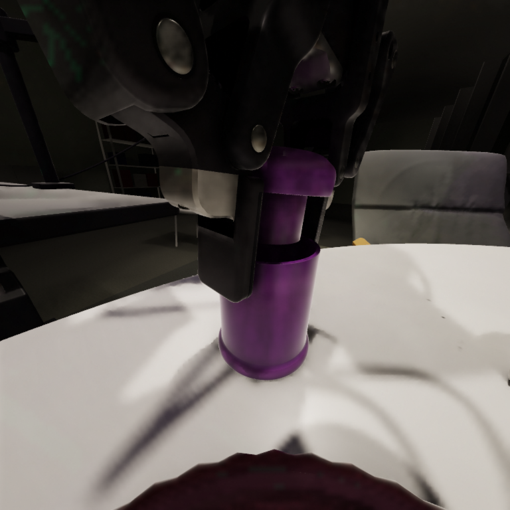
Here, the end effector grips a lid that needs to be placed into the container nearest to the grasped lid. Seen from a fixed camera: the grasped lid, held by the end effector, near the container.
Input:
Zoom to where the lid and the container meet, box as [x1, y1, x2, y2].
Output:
[200, 120, 370, 290]
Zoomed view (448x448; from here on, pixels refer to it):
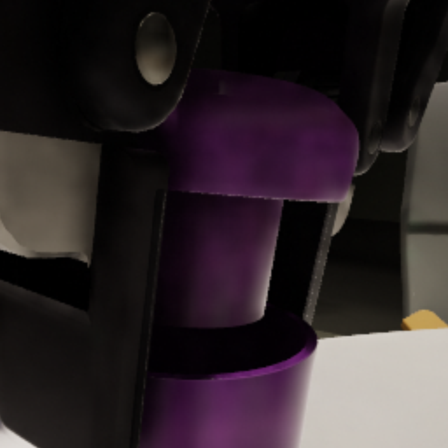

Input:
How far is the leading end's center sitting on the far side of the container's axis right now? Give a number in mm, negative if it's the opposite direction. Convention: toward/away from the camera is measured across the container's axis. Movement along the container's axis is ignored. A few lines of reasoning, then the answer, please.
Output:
Leading end at [172, 300], container at [178, 322]
Gap along the axis ≈ 3.1 mm
Pushed straight in, it lands at [172, 318]
Its miss has a component of 3.9 px away from the camera
Scale that way ≈ 1.93 px/mm
Offset = 3.9 / 1.93 = 2.0 mm
Final answer: 2.0

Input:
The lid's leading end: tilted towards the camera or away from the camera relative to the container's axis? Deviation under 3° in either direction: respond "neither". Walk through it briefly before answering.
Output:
If it were straight, the lid would be seen about 74° from end-on
It's seen about 76° from end-on
Its top leans 76 - 74 = 2° away from the camera, so its leading end points towards the camera
Final answer: neither

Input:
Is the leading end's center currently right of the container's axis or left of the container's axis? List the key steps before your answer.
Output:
Leading end at [172, 300], container at [178, 322]
Gap along the axis ≈ 3.1 mm
Pushed straight in, it lands at [172, 318]
Its miss has a component of 6.7 px left
Scale that way ≈ 6.18 px/mm
Offset = 6.7 / 6.18 = 1.1 mm
Final answer: Left

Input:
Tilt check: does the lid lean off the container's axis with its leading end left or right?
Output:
Left
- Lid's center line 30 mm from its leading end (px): [195, 92]
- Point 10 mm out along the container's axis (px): [181, 260]
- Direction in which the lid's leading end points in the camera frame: [-0.08, 0.93, 0.35]
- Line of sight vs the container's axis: 72°
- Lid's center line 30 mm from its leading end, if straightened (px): [181, 90]
